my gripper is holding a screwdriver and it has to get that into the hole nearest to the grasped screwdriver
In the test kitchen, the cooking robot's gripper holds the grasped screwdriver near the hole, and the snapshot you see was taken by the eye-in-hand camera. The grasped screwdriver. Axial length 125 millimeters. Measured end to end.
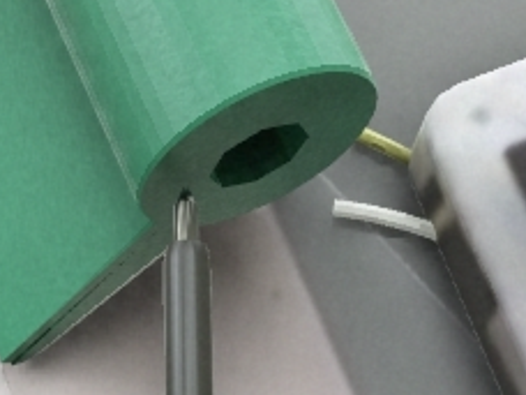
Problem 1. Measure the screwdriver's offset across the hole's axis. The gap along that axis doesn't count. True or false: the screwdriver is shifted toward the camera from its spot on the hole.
True
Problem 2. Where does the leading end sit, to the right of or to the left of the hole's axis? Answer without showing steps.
left
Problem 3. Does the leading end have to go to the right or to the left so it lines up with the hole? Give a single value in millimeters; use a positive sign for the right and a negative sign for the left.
9.2
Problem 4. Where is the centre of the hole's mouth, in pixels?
(259, 156)
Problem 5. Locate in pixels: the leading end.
(185, 183)
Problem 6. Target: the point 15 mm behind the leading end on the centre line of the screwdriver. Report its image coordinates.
(187, 304)
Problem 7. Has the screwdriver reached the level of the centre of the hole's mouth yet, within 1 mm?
yes
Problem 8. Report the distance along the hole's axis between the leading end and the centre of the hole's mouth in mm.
0.4 mm
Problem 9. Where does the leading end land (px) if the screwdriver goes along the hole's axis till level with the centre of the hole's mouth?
(184, 180)
